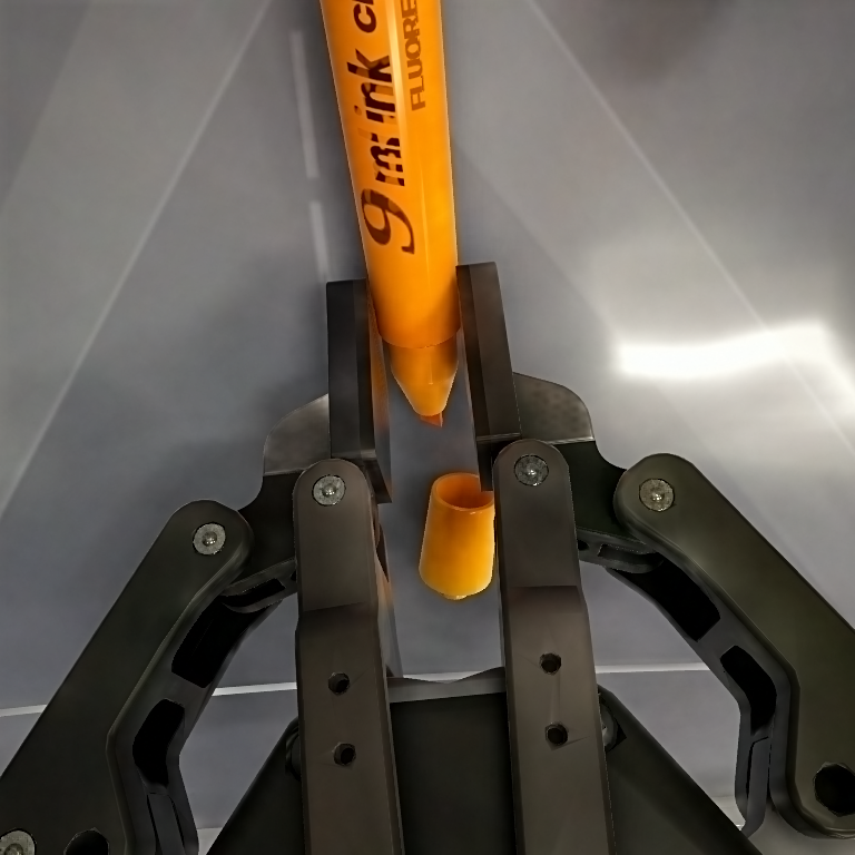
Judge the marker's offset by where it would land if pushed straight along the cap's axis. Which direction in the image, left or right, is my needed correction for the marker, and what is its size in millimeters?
Right, 9 mm
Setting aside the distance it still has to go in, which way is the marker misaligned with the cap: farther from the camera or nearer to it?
Nearer
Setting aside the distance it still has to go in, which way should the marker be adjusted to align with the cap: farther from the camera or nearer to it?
Farther
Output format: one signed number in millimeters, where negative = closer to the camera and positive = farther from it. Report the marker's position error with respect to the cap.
-4
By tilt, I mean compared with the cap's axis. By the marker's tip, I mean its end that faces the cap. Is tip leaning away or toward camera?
away
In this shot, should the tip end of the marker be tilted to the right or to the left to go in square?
It should be tilted to the left.
